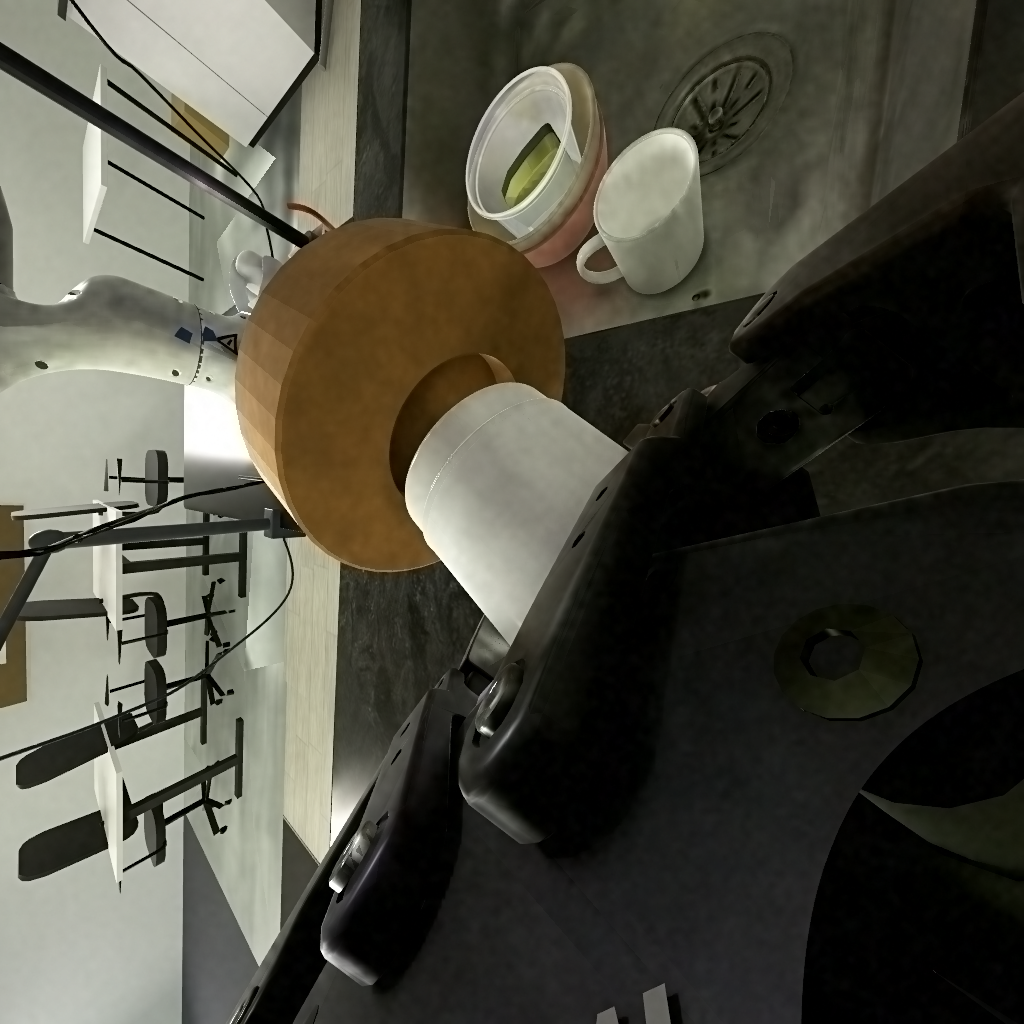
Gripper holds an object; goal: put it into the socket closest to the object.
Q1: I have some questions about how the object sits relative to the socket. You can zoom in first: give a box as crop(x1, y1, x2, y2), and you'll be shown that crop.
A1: crop(140, 180, 530, 570)
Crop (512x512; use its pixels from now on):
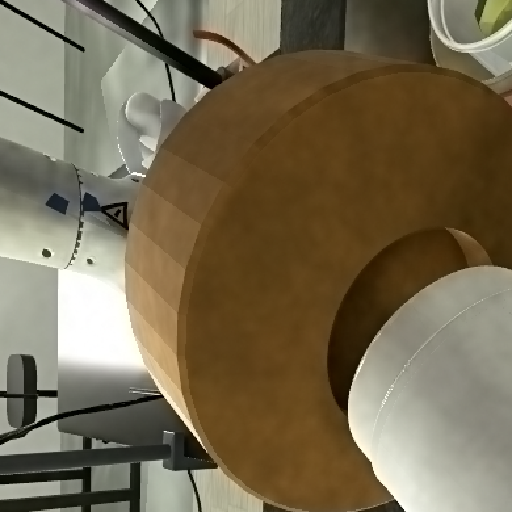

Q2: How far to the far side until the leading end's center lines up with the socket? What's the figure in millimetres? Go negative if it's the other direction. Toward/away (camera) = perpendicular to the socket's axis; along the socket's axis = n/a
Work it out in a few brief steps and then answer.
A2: Leading end at (446, 369), socket at (425, 341)
Gap along the axis ≈ 18.0 mm
Pushed straight in, it lands at (408, 345)
Its miss has a component of 12.3 px to the near side
Scale that way ≈ 2.15 px/mm
Offset = 12.3 / 2.15 = 5.7 mm
So: +5.7

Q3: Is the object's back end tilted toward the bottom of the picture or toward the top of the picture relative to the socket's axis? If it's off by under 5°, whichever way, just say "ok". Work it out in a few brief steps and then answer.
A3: Leading end at (446, 369)
20 mm back along its center line: (490, 411)
If it were straight, that would be at (495, 401)
The difference has a component of 10.7 px toward the bottom of the picture
At about 3.59 px/mm, that's 10.7 / 3.59 = 3.0 mm
Its back end leans asin(3.0 / 20) = 9° that way, so its leading end points toward the top of the picture
So: Down

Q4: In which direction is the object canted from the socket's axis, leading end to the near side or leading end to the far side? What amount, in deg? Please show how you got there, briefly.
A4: If it were straight, the object would be seen about 52° from end-on
It's seen about 56° from end-on
Its back end leans 56 - 52 = 4° to the far side, so its leading end points to the near side
So: Near side, 4°
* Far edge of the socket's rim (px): (475, 375)
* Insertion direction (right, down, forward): [-0.71, -0.51, 0.48]
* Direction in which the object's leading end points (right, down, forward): [-0.65, -0.64, 0.40]
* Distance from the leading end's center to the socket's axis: 6.9 mm
